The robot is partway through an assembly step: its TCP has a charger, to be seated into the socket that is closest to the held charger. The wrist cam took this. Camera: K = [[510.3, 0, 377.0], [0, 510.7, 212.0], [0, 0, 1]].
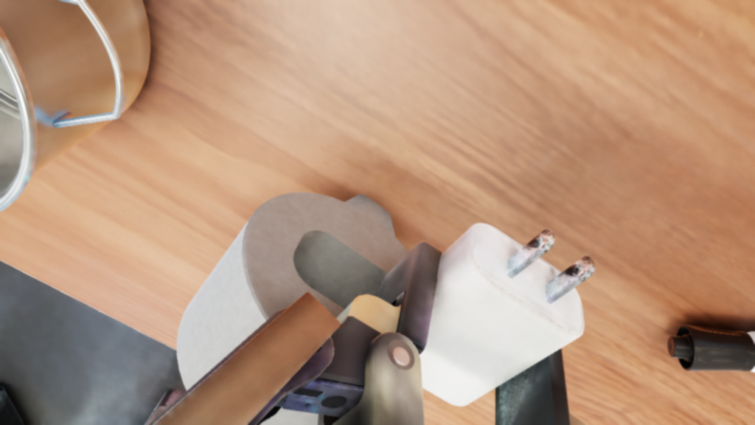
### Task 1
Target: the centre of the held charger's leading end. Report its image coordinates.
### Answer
(425, 355)
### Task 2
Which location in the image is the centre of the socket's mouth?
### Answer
(351, 279)
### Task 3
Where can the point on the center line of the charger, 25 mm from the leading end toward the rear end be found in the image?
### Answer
(475, 317)
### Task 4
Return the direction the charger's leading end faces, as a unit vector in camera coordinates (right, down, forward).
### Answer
[-0.52, 0.60, 0.61]
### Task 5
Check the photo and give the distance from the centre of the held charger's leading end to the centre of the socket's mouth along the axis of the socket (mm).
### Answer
2
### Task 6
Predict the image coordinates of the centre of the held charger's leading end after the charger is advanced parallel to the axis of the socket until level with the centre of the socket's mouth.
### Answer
(420, 359)
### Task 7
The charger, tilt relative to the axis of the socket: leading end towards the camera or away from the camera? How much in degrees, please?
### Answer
6° away
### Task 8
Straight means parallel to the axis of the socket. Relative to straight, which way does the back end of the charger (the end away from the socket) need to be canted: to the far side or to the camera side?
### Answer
Far side
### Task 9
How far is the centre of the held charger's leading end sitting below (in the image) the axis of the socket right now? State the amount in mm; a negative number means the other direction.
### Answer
34
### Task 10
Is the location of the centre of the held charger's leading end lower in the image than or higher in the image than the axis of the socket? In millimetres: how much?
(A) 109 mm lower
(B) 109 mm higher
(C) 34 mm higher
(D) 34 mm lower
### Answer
D
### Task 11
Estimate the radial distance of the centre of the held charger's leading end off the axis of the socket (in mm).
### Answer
34
